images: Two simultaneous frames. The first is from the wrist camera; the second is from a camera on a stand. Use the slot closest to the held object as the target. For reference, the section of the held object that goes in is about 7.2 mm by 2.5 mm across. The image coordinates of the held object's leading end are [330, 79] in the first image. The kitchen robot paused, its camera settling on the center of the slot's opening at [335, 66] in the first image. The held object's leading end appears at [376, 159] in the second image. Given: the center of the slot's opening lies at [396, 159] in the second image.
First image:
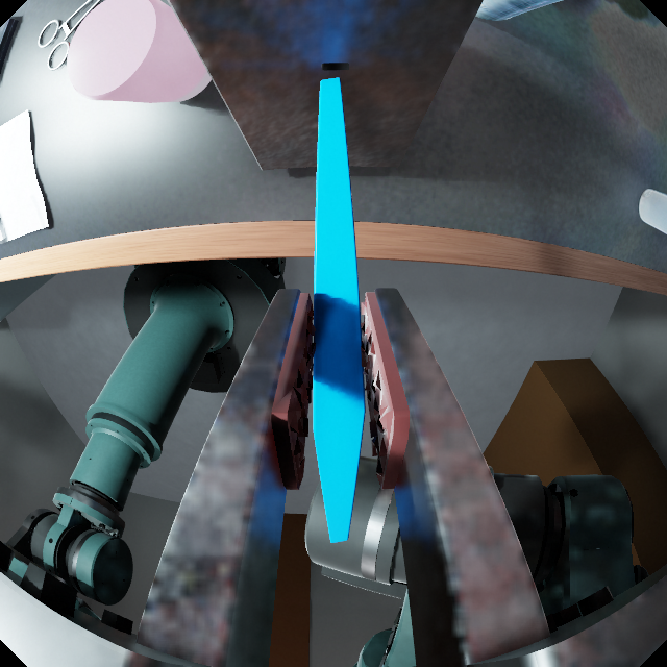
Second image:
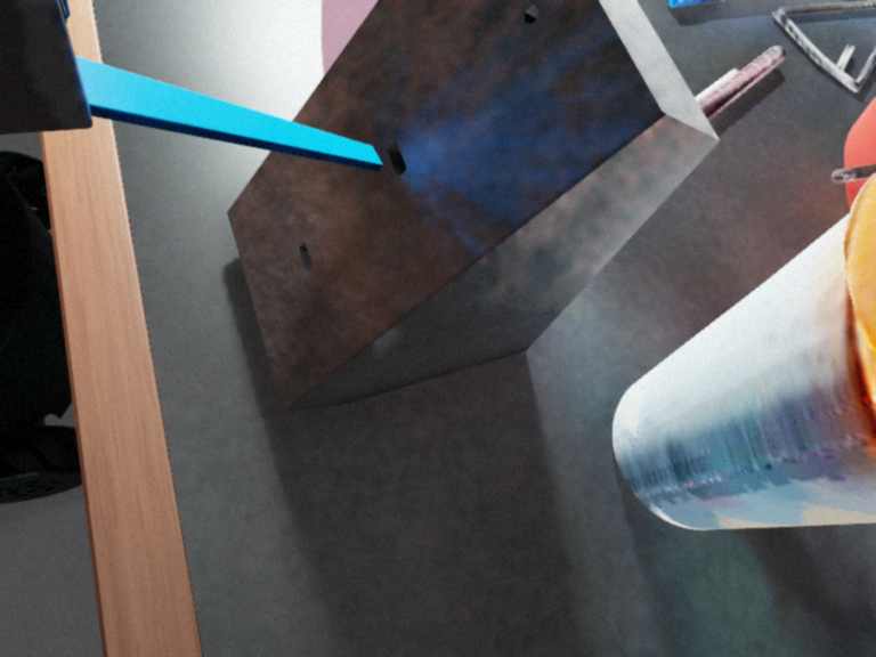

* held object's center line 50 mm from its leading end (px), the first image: [334, 229]
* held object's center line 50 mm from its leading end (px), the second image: [165, 106]
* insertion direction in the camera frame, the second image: [0.70, -0.03, 0.71]
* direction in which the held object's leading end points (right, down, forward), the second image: [0.68, -0.01, 0.74]
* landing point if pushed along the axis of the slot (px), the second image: [387, 161]
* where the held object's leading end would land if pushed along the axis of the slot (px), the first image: [330, 72]
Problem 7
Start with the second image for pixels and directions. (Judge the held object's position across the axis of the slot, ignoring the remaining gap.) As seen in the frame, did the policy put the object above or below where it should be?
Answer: Below
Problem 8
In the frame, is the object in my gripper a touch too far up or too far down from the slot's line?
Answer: down
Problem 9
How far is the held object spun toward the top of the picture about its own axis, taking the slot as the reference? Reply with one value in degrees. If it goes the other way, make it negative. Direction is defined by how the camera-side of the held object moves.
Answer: 1
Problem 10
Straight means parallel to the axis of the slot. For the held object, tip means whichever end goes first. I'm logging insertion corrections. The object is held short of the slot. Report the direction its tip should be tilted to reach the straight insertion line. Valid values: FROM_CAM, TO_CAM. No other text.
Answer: TO_CAM
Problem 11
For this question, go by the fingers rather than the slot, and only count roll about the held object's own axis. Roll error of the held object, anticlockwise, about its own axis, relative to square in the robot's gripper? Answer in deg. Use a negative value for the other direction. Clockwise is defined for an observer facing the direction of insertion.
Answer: 0
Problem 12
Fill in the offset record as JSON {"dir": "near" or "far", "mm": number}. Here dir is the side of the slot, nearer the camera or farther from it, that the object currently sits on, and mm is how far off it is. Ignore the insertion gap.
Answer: {"dir": "far", "mm": 3.1}
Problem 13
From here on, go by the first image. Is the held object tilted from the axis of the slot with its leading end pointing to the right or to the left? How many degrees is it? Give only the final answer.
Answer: 0°
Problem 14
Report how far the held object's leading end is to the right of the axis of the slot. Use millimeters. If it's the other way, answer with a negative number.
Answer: -1.6
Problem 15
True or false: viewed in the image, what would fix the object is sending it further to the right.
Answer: True
